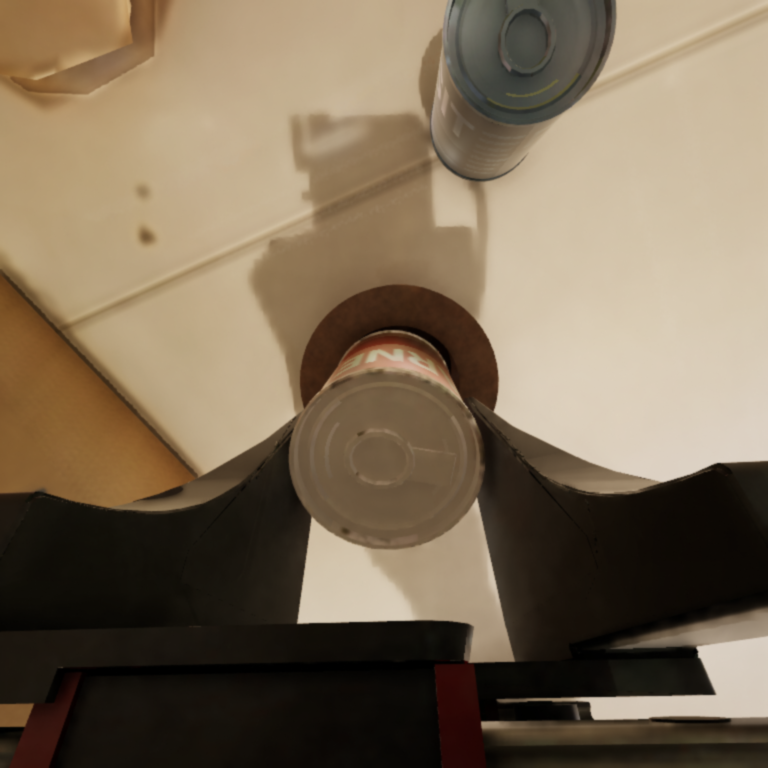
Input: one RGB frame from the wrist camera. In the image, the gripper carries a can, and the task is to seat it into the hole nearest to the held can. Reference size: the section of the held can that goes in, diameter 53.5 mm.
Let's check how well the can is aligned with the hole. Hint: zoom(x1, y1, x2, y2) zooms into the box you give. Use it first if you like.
zoom(270, 270, 520, 520)
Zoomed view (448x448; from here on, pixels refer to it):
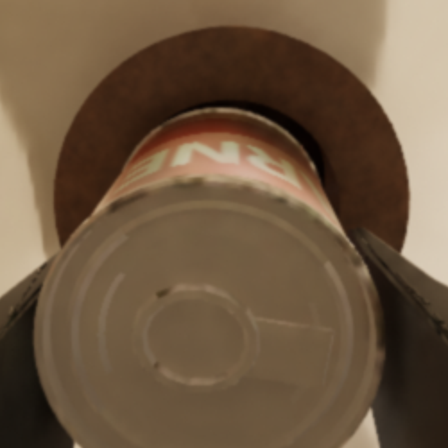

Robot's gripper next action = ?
Shift the can 3 mm right. Then push it straight in.
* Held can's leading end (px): (219, 211)
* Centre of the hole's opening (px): (229, 209)
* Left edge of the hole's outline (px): (120, 208)
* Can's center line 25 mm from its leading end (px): (217, 240)
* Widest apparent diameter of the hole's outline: 220 px
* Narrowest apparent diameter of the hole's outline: 211 px
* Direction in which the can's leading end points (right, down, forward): [0.04, -0.25, 0.97]

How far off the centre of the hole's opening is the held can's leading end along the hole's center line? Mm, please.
Unclear when looking along the axis: roughly 0 to 9 mm. A look from the side would settle it.
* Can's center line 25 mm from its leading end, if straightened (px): (215, 239)
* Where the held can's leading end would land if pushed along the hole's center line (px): (219, 209)
